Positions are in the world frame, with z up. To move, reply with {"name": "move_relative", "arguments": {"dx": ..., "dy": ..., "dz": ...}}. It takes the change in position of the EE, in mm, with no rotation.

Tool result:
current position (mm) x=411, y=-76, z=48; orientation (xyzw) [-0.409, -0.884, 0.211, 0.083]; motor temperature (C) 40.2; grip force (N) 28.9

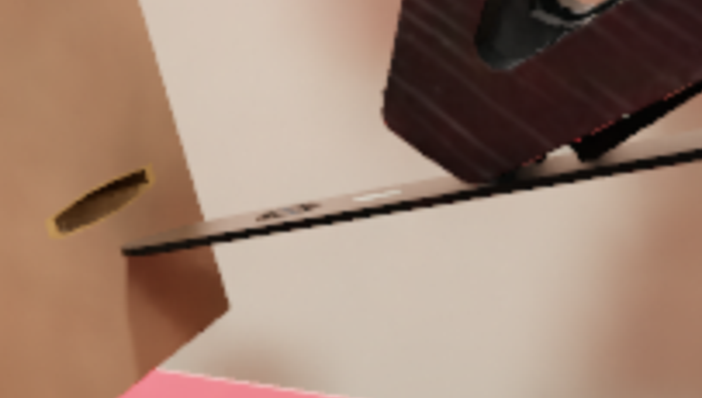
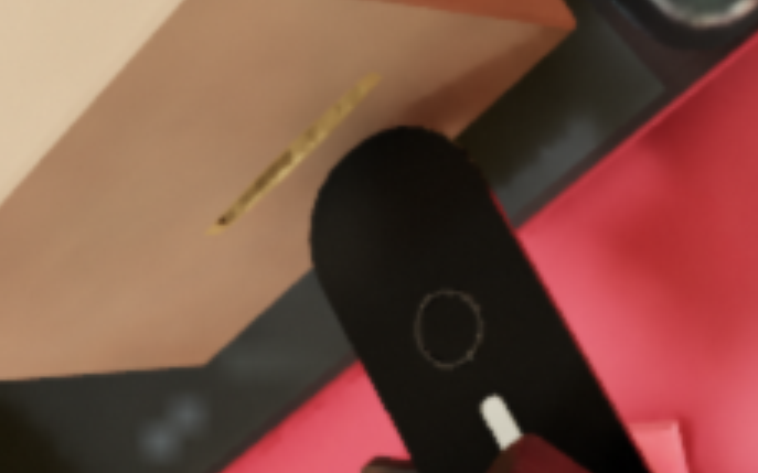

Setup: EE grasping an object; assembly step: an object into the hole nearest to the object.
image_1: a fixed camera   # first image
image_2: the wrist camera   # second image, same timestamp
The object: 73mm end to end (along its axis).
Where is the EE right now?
x=411, y=-76, z=48
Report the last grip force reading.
28.9 N
